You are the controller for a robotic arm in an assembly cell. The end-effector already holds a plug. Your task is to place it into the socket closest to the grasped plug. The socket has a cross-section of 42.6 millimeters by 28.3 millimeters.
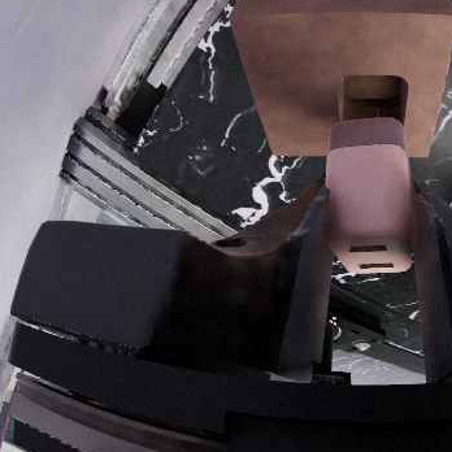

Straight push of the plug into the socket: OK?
Not yet. Roll the plug 10° clockwise, as seen from its tail end. Then push it straight in.
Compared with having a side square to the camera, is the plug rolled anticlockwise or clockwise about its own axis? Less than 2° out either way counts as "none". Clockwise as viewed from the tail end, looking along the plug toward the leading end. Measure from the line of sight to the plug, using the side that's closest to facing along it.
Anticlockwise
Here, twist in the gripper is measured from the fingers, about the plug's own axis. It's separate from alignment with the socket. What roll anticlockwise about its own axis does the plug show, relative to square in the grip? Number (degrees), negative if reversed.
8
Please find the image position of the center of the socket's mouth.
(372, 111)
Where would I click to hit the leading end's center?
(373, 117)
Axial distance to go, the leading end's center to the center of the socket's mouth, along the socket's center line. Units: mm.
3.2 mm
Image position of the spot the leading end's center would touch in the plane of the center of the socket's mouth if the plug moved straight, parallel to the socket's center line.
(373, 111)
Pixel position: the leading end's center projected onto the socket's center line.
(372, 117)
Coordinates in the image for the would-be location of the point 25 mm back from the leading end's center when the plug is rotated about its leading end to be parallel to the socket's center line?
(373, 168)
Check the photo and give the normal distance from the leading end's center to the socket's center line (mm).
0.6
